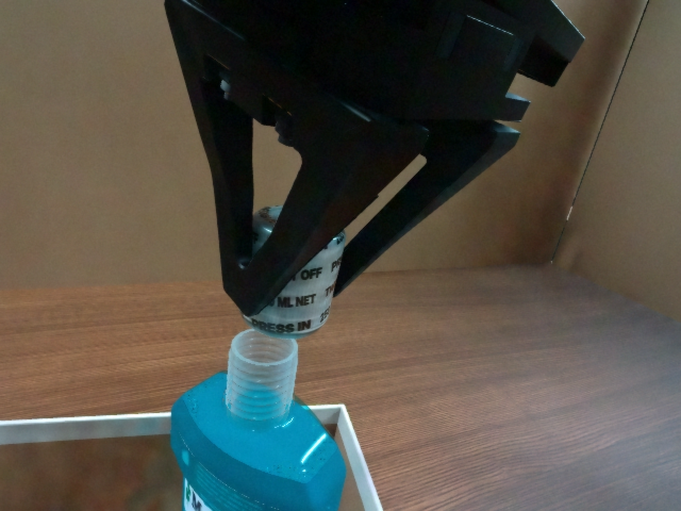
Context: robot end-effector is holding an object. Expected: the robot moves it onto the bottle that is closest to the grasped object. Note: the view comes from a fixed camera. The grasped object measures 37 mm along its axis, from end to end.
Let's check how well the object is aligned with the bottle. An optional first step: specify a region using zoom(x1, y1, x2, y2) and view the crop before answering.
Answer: zoom(200, 230, 360, 390)
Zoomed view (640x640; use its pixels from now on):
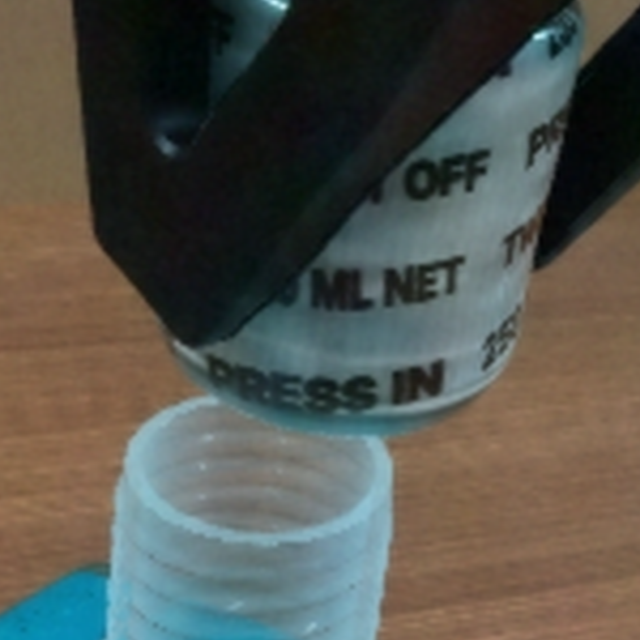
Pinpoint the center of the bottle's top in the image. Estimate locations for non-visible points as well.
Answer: (261, 462)
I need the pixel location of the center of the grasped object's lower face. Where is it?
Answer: (328, 337)
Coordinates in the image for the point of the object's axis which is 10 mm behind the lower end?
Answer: (347, 242)
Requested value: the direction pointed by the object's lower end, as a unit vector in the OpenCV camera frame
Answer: [-0.23, 0.89, 0.39]
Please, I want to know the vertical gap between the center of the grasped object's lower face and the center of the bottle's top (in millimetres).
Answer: 10.5
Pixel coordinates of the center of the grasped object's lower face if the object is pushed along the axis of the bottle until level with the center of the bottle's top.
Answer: (316, 437)
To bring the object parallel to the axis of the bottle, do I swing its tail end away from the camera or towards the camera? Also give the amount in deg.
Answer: 3° away
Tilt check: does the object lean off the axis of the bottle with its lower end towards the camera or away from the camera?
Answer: Away
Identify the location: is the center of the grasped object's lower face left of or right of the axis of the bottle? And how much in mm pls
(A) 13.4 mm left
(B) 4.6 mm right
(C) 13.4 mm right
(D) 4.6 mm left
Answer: B
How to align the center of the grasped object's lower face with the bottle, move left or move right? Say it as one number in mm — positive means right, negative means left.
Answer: -4.6
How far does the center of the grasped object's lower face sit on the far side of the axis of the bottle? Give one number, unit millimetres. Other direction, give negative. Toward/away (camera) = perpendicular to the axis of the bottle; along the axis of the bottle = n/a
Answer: 4.6
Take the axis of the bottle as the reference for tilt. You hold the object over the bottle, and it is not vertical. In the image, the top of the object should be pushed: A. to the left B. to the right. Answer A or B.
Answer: A
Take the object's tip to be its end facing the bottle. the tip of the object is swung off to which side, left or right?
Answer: left
